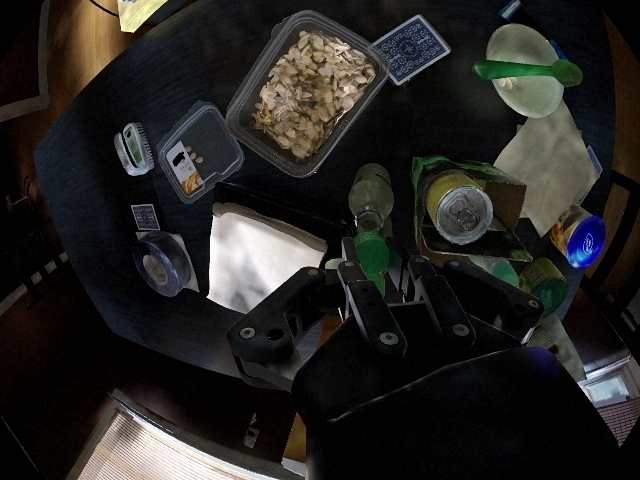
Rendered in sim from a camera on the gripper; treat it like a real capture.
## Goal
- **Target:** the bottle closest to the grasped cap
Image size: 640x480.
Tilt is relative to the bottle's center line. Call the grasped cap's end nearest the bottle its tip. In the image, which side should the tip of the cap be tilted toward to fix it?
Right
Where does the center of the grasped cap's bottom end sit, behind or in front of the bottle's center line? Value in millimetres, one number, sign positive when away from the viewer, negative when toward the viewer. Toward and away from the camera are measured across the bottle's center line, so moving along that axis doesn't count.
0.4
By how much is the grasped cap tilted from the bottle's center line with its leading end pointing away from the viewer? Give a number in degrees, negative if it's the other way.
11.1
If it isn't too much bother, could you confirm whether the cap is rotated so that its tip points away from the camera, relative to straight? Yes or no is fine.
Yes
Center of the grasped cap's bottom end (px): [366, 248]
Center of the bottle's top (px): [368, 229]
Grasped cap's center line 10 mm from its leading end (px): [369, 253]
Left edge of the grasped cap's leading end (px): [349, 248]
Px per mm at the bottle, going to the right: 1.2
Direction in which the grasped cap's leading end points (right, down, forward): [-0.01, -0.31, 0.95]
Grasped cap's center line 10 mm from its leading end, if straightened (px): [365, 256]
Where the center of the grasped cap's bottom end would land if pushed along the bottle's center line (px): [368, 229]
